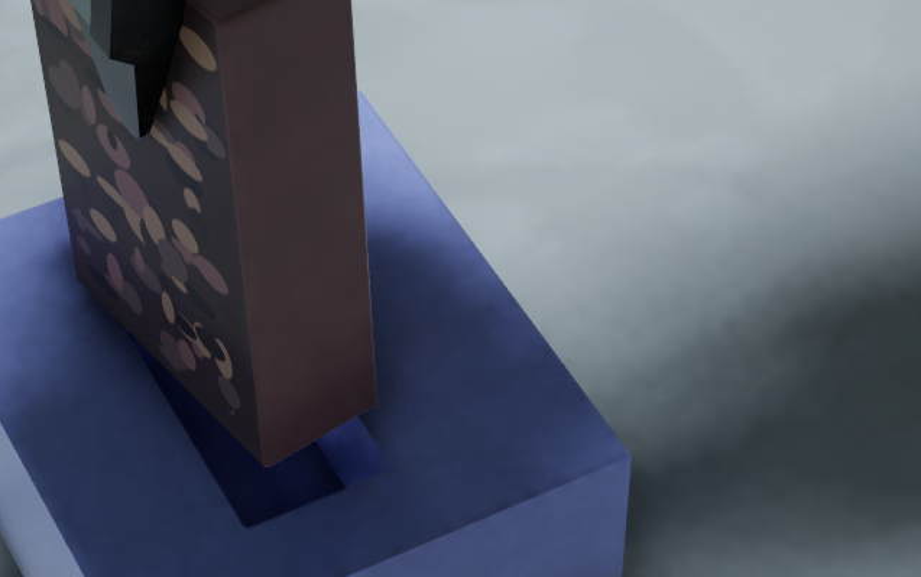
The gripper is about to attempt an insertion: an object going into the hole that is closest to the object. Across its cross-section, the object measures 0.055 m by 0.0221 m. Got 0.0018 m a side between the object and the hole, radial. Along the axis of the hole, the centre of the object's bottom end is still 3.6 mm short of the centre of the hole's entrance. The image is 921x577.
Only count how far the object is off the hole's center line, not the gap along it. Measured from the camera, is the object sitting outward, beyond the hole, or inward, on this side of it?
Outward
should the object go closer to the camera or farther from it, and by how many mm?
closer to the camera, 4 mm
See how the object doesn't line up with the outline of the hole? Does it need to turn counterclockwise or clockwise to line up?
clockwise
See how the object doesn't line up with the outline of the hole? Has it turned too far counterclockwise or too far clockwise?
counterclockwise
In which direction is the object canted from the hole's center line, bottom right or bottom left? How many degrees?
1° right
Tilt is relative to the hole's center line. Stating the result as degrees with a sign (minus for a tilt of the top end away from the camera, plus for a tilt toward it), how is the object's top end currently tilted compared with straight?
-3°
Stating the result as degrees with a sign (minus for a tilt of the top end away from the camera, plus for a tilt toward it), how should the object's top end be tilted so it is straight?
+3°
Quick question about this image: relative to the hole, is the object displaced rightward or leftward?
It's displaced leftward.
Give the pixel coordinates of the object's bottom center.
(224, 341)
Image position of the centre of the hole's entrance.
(240, 373)
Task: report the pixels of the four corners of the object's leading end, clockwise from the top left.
(75, 280), (185, 222), (380, 405), (266, 471)
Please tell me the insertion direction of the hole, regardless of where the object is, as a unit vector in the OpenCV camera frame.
[-0.02, 0.69, 0.72]
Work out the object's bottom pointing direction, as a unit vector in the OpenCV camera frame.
[0.01, 0.73, 0.69]
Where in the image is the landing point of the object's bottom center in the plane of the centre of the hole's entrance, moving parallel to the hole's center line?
(225, 355)
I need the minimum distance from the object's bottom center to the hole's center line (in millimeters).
5
